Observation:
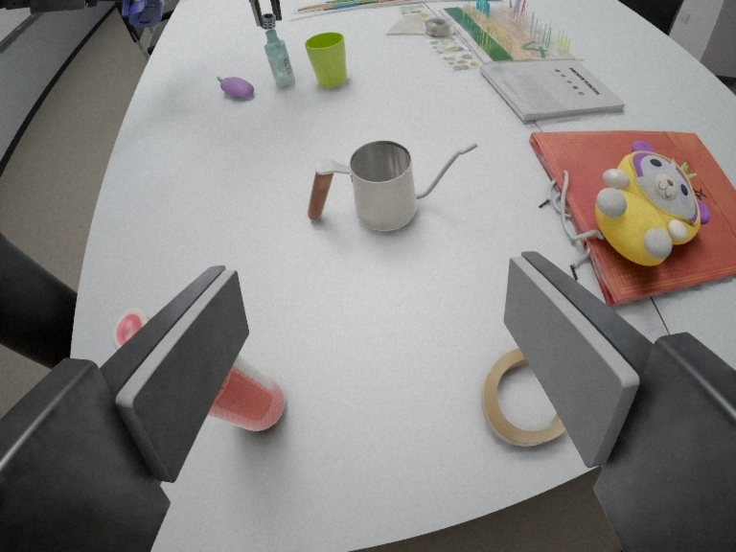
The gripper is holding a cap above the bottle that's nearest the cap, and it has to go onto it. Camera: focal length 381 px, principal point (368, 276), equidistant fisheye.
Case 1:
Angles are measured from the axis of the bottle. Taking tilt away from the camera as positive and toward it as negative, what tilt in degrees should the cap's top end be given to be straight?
+13°
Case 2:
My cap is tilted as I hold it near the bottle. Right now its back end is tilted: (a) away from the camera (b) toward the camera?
b
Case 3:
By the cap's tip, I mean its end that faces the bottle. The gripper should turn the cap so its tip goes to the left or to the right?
So the tip goes to the right.
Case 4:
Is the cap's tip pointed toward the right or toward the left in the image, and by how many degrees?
Toward the left, 14°
